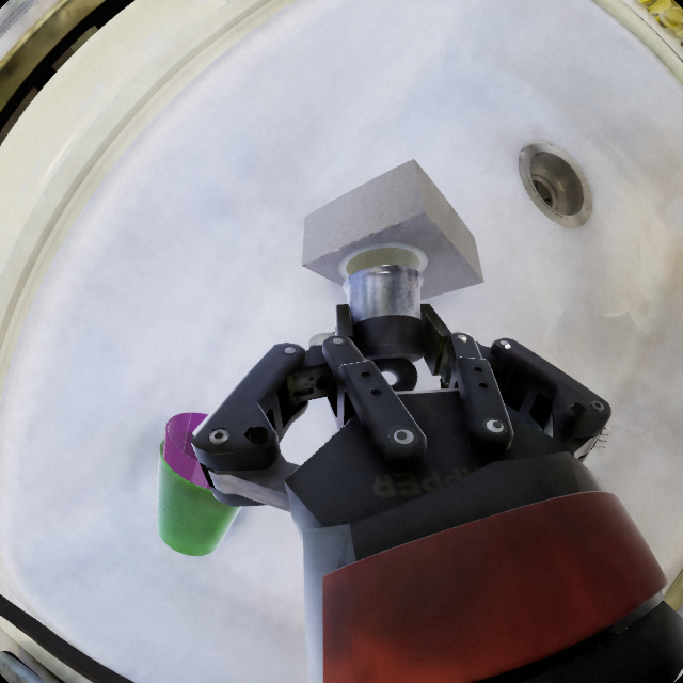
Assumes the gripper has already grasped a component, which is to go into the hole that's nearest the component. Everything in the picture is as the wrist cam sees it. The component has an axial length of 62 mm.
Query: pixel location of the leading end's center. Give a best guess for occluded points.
(383, 284)

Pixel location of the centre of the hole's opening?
(382, 267)

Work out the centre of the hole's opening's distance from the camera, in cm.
19.4 cm

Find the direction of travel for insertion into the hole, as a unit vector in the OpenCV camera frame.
[-0.01, -0.96, 0.29]

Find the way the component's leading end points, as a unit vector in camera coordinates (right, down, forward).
[-0.01, -0.96, 0.29]

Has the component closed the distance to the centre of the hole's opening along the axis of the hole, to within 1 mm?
No

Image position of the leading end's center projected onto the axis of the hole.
(384, 294)

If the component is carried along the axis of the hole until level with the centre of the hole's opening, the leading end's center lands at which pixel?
(381, 255)

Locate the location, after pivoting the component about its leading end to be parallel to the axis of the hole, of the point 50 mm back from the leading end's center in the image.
(387, 378)

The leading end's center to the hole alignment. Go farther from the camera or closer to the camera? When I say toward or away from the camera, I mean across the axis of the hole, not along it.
Farther
